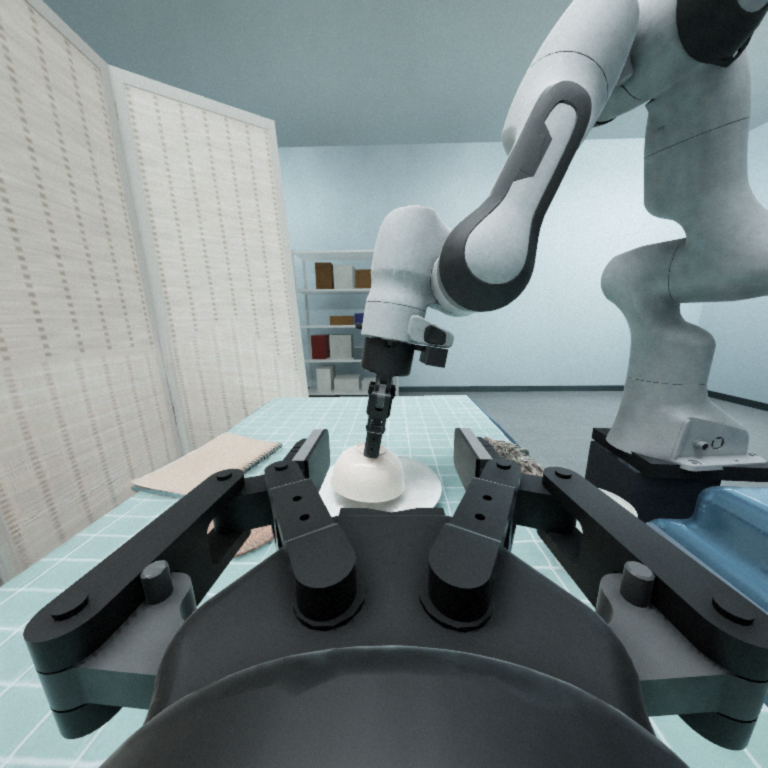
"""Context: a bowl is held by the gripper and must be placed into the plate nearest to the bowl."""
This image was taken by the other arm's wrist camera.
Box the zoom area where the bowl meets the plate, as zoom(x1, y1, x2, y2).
zoom(250, 390, 460, 600)
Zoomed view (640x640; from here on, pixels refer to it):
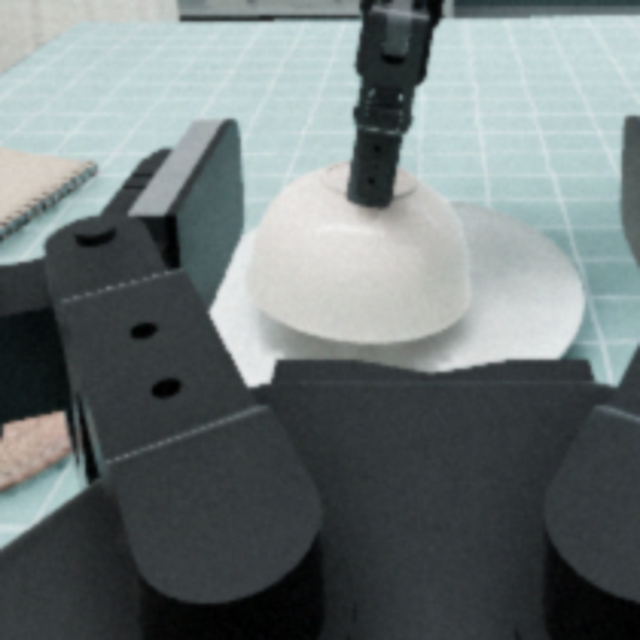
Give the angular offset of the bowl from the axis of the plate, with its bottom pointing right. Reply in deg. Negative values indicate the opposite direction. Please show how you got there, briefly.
Bottom at (358, 281)
30 mm back along its center line: (364, 226)
If it were straight, that would be at (357, 228)
The difference has a component of 6.8 px right
At about 1.95 px/mm, that's 6.8 / 1.95 = 3.5 mm
Its top leans asin(3.5 / 30) = 7° that way, so its bottom points left
Answer: -7
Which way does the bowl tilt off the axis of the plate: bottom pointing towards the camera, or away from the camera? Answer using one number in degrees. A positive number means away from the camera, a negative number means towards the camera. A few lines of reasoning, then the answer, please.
If it were straight, the bowl would be seen about 58° from end-on
It's seen about 63° from end-on
Its top leans 63 - 58 = 5° away from the camera, so its bottom points towards the camera
Answer: -5
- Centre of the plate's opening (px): (390, 285)
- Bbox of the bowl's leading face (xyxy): [244, 232, 470, 343]
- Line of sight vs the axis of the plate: 58°
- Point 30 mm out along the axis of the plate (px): (389, 234)
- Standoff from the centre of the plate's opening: 9.9 mm
